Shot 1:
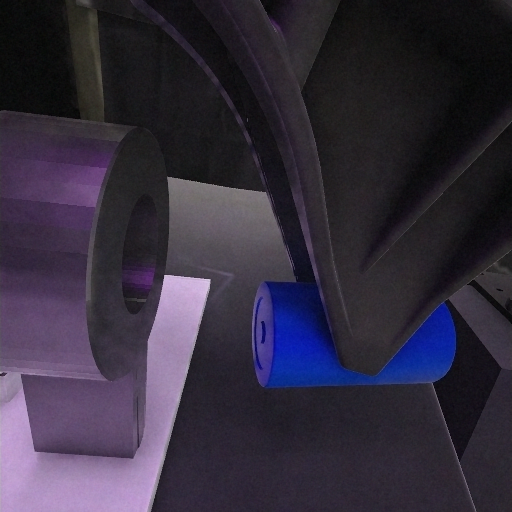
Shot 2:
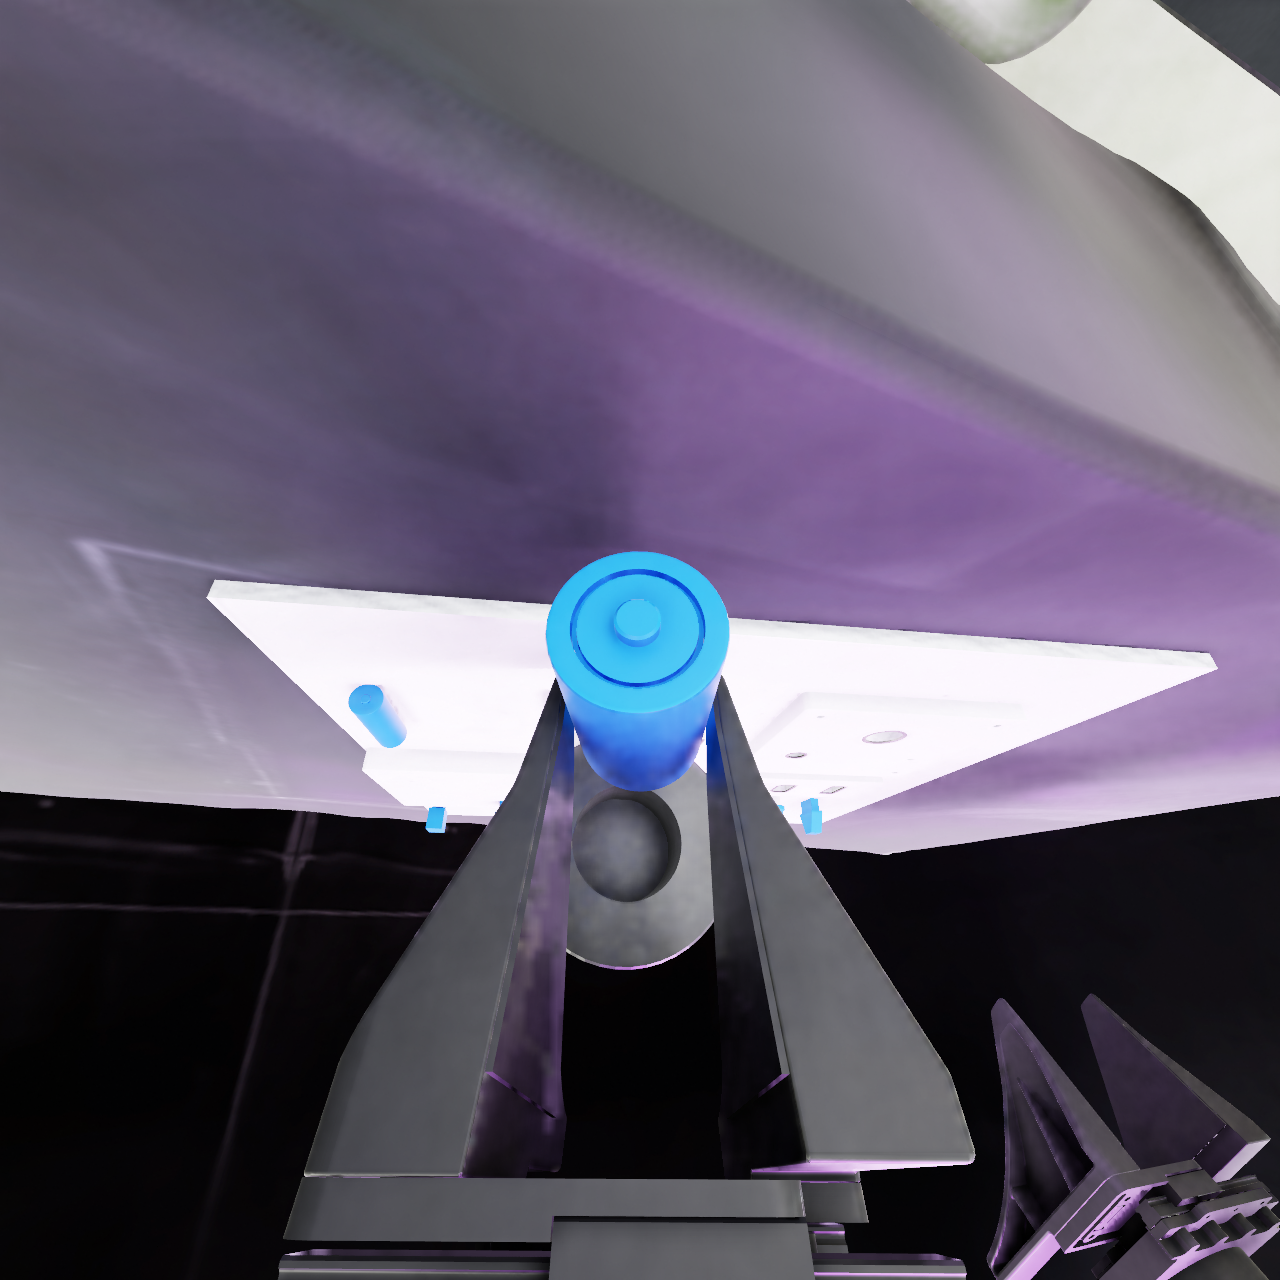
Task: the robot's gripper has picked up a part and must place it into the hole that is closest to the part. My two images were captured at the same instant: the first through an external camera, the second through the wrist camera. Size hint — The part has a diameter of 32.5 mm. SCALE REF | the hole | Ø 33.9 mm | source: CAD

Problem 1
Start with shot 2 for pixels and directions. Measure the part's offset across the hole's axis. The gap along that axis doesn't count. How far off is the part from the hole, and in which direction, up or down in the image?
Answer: 23 mm up
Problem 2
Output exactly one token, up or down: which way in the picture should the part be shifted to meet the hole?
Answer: down
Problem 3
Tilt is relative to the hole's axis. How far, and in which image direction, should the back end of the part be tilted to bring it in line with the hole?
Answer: 8.7° to the right
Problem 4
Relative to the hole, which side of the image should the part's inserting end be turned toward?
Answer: Left
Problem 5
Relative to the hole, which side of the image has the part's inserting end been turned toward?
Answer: Right
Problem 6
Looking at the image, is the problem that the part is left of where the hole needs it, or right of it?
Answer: It's left of it.
